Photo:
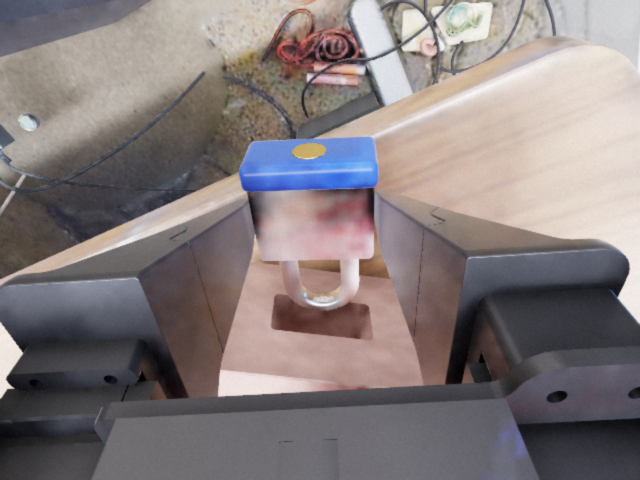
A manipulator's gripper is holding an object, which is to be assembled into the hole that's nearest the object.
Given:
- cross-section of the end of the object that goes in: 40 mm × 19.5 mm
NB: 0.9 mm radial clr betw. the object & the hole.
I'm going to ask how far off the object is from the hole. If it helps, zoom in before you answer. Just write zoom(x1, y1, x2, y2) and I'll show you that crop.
zoom(190, 90, 470, 370)
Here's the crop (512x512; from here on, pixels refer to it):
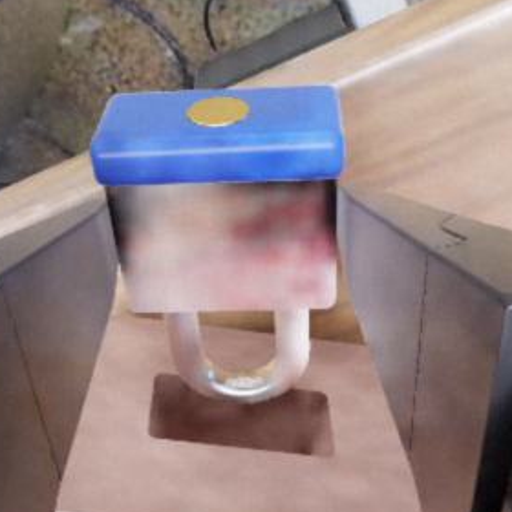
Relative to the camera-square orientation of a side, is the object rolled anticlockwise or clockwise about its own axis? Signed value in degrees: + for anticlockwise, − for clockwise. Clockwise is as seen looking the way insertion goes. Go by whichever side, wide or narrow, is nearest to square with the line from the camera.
-6
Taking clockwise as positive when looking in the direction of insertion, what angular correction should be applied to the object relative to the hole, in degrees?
-2°
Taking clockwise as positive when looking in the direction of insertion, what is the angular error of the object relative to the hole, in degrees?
2°
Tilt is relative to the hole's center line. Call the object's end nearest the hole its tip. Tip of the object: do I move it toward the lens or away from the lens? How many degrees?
Toward the lens, 6°
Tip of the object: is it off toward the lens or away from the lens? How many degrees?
Away from the lens, 6°
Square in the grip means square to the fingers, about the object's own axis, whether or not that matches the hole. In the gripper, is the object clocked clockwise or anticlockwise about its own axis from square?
Clockwise
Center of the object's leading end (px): x=243, y=398
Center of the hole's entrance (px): x=241, y=413
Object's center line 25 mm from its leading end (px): x=235, y=314
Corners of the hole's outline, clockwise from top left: x=155, y=372, x=326, y=392, x=335, y=458, x=145, y=437
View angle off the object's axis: 44°
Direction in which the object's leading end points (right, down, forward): [0.07, 0.79, 0.61]
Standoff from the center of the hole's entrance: 0.4 cm
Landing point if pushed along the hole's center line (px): x=240, y=411
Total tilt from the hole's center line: 13°
